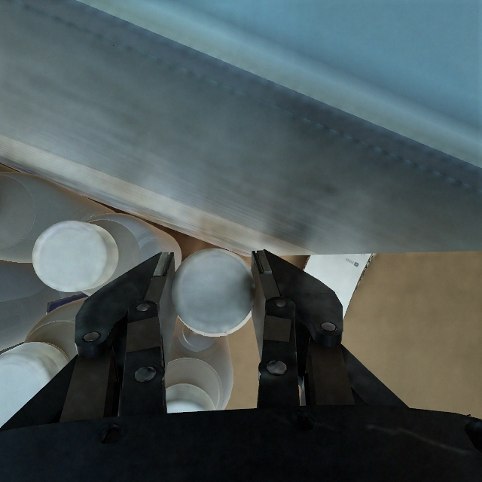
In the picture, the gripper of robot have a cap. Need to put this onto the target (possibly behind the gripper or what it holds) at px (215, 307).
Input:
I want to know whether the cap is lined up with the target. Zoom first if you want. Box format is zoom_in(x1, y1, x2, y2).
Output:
zoom_in(170, 200, 350, 380)
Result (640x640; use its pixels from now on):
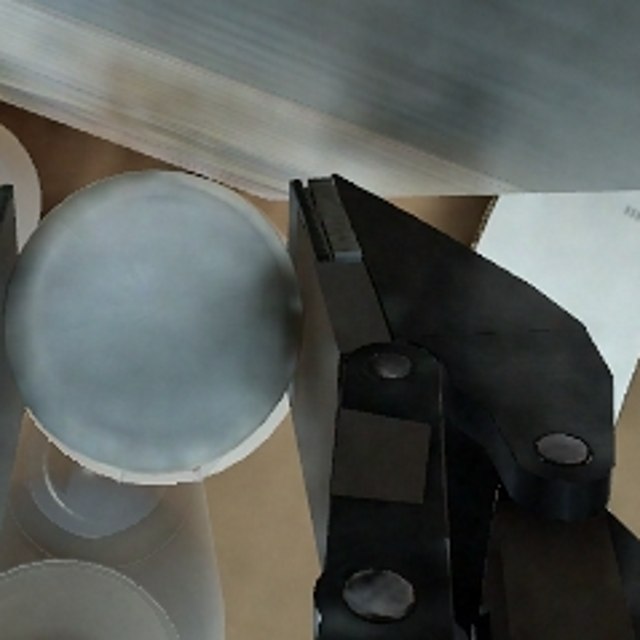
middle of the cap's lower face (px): (155,332)
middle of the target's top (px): (160,381)
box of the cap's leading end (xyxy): [18, 200, 290, 474]
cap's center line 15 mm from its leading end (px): (154,316)
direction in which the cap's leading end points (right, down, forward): [-0.08, 0.28, 0.96]
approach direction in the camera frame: [-0.09, 0.05, 0.99]
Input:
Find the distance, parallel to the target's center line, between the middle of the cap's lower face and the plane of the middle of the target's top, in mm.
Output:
Hard to tell from nearly end-on: about 0 to 15 mm. A side view would help.
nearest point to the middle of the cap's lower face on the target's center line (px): (160,394)
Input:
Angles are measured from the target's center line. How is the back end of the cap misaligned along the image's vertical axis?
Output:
Tilted up
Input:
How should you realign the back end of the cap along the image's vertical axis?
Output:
Tilt it down
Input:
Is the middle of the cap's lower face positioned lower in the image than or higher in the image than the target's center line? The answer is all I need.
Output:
higher
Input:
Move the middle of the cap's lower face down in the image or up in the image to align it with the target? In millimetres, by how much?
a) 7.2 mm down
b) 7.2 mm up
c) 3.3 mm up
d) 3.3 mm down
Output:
a
